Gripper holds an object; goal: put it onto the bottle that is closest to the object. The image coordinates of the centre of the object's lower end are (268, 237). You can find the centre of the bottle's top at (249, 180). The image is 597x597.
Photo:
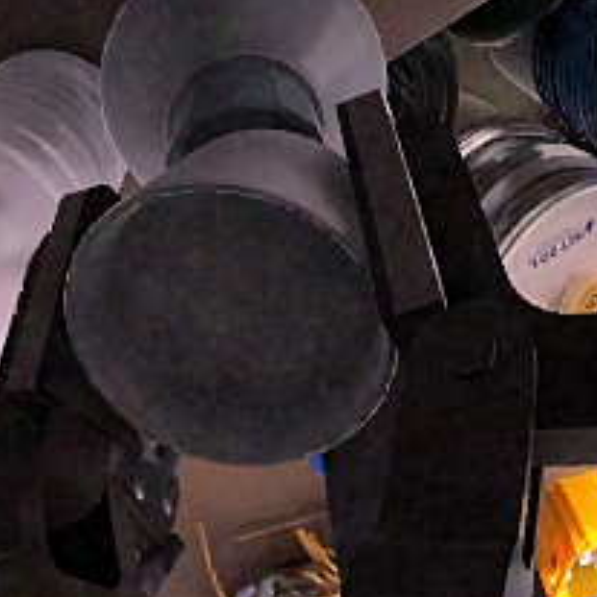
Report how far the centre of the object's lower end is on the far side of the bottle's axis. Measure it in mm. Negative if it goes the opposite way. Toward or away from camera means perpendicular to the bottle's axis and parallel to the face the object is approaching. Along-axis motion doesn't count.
0.4
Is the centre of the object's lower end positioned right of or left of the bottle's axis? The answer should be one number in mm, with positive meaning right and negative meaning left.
2.5
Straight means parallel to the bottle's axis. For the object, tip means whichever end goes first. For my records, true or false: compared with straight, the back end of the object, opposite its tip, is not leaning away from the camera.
True
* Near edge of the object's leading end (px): (262, 126)
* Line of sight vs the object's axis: 26°
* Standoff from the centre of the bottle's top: 23.4 mm
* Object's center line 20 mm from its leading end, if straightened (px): (275, 305)
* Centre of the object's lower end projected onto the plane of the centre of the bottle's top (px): (262, 181)
